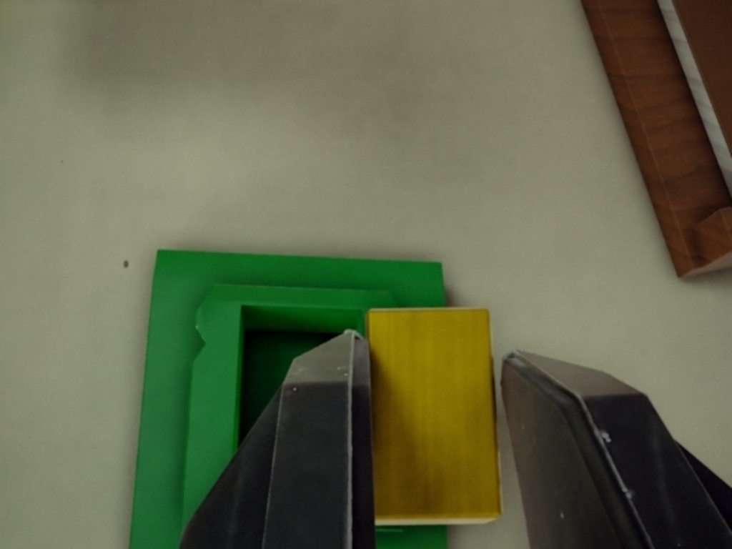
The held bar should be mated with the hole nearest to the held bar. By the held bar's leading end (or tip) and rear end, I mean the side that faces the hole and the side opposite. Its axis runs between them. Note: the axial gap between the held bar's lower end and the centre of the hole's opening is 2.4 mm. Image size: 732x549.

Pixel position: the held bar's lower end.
(425, 426)
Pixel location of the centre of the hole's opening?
(298, 402)
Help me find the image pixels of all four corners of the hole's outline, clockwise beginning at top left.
(239, 303), (362, 308), (359, 506), (228, 504)
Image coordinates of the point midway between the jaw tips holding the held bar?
(428, 374)
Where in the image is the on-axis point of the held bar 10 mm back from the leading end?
(429, 414)
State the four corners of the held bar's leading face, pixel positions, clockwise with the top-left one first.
(366, 335), (478, 333), (489, 523), (368, 525)
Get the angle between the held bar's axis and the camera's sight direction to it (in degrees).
9 degrees
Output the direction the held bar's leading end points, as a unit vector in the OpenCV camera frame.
[0.01, 0.32, 0.95]
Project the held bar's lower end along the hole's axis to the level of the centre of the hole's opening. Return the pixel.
(422, 427)
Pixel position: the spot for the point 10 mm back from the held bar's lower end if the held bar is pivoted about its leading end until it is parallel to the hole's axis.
(439, 417)
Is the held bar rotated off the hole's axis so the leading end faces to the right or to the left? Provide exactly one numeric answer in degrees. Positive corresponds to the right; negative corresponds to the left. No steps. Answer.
7
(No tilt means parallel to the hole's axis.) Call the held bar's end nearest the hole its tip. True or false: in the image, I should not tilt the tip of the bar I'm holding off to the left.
False
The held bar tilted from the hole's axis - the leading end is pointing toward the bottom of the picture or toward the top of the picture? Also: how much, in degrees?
Down, 2 degrees
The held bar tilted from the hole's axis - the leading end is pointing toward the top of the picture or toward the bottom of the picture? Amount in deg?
Down, 2 degrees
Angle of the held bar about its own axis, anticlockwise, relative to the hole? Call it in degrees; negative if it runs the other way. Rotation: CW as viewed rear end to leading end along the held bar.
1
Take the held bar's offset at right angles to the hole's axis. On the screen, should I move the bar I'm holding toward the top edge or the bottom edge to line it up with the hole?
top
